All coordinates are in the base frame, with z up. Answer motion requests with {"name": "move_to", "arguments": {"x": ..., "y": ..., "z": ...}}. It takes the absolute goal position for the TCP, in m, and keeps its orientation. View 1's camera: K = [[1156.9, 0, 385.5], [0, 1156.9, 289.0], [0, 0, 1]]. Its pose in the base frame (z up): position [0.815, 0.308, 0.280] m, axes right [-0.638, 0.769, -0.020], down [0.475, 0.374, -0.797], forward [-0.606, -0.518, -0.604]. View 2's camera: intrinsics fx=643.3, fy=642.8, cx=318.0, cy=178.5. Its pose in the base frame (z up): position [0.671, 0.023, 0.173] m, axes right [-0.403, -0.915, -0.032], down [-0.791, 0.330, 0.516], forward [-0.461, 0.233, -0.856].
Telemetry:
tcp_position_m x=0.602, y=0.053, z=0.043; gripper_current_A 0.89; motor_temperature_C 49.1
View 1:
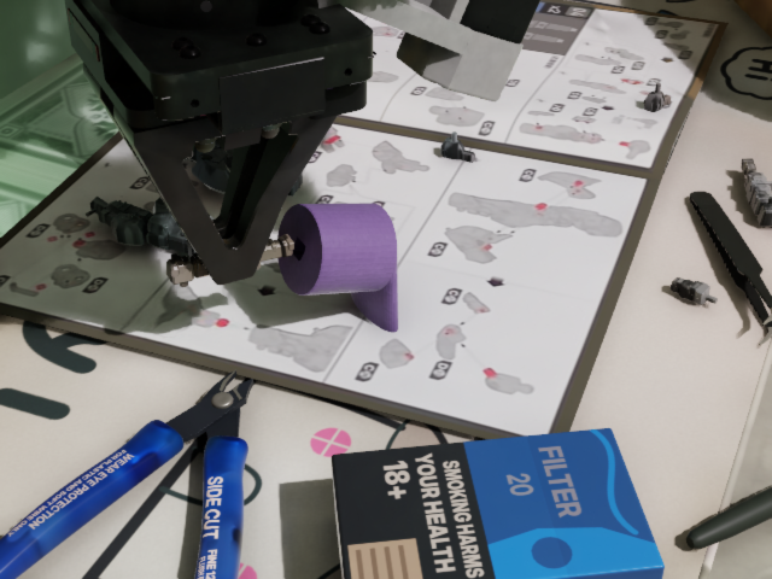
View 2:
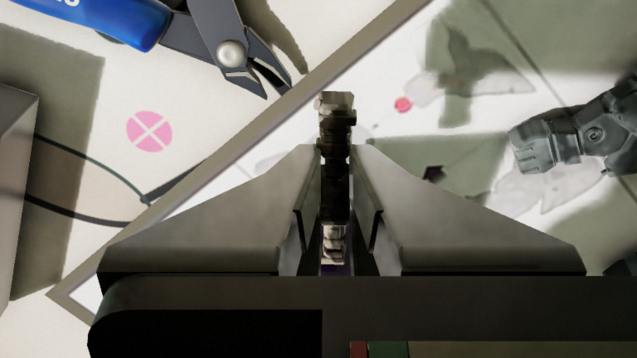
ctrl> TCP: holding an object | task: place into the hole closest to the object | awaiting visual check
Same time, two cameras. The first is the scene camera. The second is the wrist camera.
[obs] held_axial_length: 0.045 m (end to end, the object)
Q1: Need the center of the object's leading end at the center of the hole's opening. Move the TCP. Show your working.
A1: Now at x=0.602, y=0.053, z=0.043
Move by x=-0.001, y=0.003, z=-0.001
x: 0.602 - 0.001 = 0.601
y: 0.053 + 0.003 = 0.056
z: 0.043 - 0.001 = 0.042
So: {"name": "move_to", "arguments": {"x": 0.601, "y": 0.056, "z": 0.042}}
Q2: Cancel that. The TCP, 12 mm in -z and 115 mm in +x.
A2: {"name": "move_to", "arguments": {"x": 0.717, "y": 0.053, "z": 0.031}}
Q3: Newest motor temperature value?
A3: 49.1 C
